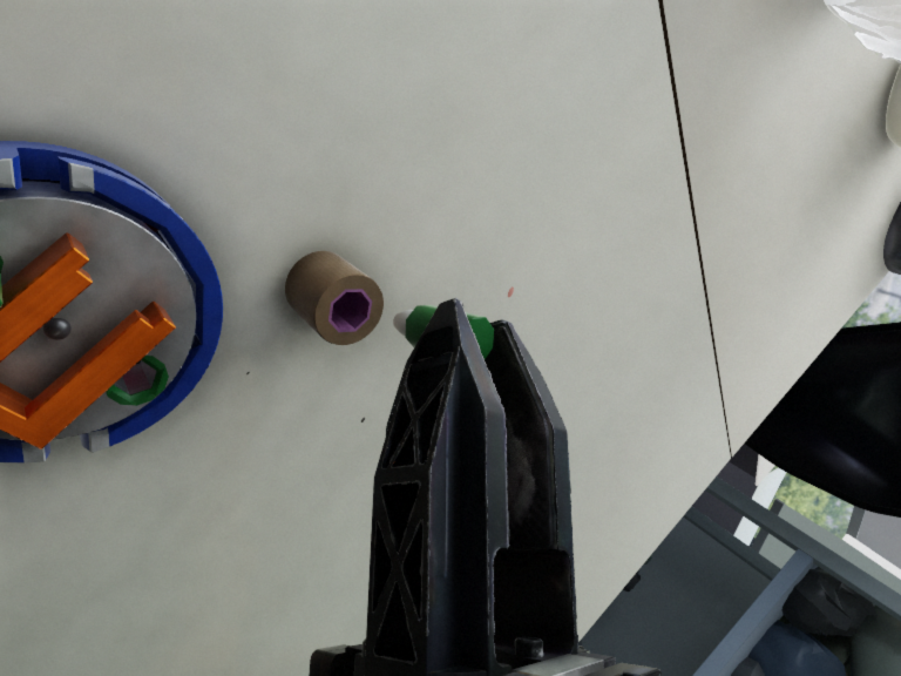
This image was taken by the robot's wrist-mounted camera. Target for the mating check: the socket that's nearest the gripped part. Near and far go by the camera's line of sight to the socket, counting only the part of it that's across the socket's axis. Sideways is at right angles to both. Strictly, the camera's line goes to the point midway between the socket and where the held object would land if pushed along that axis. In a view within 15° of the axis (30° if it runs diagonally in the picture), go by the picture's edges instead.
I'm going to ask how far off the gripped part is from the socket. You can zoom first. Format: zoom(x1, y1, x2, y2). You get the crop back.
zoom(290, 210, 510, 430)
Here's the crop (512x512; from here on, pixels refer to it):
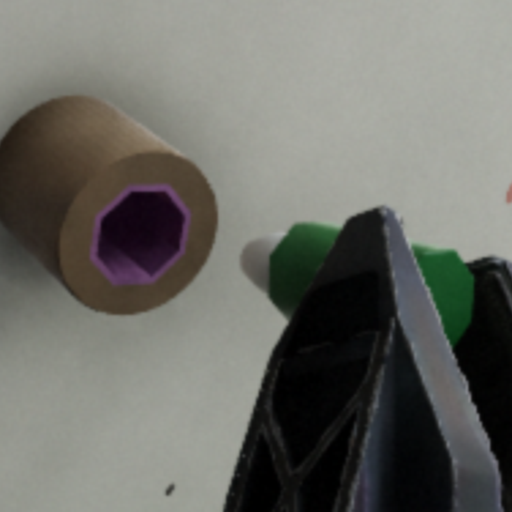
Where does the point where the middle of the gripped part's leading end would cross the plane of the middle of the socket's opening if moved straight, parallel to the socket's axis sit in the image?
(168, 192)
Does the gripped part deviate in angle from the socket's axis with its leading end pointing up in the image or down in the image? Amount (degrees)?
14.1 degrees down
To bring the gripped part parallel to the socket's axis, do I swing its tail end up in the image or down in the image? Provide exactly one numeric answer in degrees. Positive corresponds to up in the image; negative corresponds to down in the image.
-14.1
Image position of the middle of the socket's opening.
(141, 235)
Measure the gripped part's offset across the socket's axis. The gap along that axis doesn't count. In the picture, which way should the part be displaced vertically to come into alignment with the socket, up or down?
Down
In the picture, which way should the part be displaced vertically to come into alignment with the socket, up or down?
Down
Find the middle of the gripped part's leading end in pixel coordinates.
(255, 258)
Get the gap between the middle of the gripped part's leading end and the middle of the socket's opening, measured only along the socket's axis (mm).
20.8
